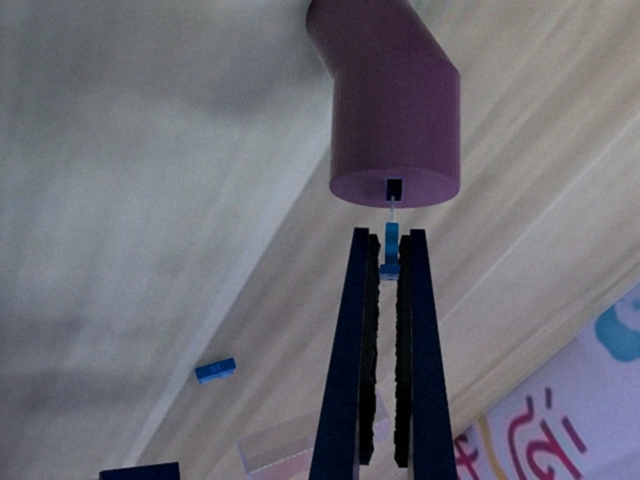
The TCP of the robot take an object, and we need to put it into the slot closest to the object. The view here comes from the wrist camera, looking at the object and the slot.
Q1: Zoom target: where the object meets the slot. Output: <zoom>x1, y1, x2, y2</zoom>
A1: <zoom>310, 140, 490, 320</zoom>
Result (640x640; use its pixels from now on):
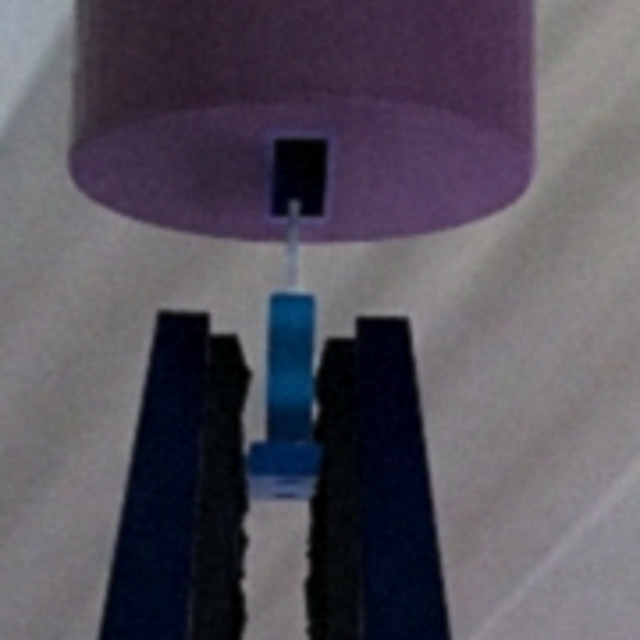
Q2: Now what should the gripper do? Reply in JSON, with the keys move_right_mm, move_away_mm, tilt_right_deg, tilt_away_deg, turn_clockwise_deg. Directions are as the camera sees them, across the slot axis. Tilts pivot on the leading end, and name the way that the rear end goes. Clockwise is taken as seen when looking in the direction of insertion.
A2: {"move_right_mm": 0.3, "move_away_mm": 4.5, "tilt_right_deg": 0, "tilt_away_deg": -5, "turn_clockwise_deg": -1}
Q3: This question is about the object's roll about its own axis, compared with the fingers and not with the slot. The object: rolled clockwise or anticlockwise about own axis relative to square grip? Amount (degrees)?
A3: 0°
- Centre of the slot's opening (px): (298, 179)
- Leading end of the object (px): (292, 219)
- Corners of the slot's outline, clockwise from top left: (270, 138), (329, 139), (324, 217), (270, 216)
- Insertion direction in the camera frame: [0.05, -0.97, 0.23]
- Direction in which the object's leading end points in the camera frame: [0.04, -0.99, 0.14]
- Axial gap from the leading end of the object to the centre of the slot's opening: 4.4 mm
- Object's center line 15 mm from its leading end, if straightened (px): (287, 429)
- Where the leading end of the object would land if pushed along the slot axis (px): (294, 159)
